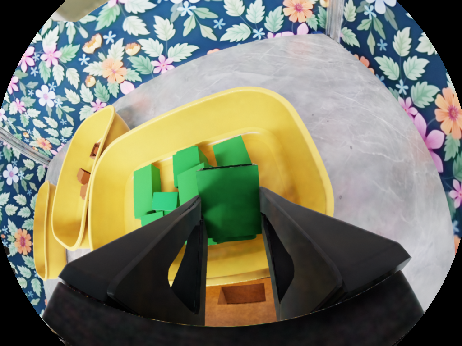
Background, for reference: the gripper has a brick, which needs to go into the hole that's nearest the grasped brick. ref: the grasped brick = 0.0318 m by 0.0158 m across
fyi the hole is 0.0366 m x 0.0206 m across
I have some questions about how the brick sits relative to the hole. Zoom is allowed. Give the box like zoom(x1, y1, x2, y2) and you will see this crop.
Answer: zoom(150, 140, 350, 340)
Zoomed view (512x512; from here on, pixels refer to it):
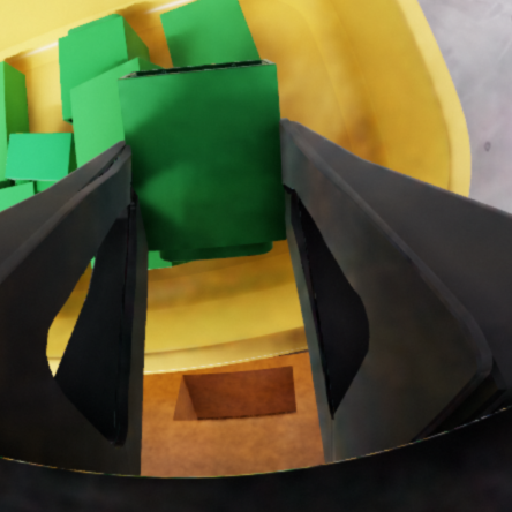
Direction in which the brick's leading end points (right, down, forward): [0.10, 0.99, 0.12]
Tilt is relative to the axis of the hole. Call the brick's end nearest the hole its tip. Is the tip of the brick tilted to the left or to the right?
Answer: The tip is tilted to the left.
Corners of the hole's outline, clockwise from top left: (182, 374), (292, 365), (296, 412), (172, 420)
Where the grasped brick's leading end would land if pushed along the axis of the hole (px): (249, 398)
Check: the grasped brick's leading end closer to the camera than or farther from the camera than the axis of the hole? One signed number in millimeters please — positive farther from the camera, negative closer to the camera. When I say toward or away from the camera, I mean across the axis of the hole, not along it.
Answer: -3
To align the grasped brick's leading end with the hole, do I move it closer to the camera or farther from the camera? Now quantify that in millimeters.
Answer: 3 mm farther
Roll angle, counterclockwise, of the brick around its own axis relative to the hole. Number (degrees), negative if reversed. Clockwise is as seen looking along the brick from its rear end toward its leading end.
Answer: 5
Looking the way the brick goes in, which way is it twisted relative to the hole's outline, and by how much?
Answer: Counterclockwise, 5°
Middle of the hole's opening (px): (235, 394)
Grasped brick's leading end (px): (216, 248)
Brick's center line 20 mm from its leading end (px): (207, 170)
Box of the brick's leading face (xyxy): [160, 234, 272, 262]
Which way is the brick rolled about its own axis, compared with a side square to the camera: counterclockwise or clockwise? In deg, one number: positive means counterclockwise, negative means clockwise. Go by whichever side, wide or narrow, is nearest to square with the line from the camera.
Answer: -3
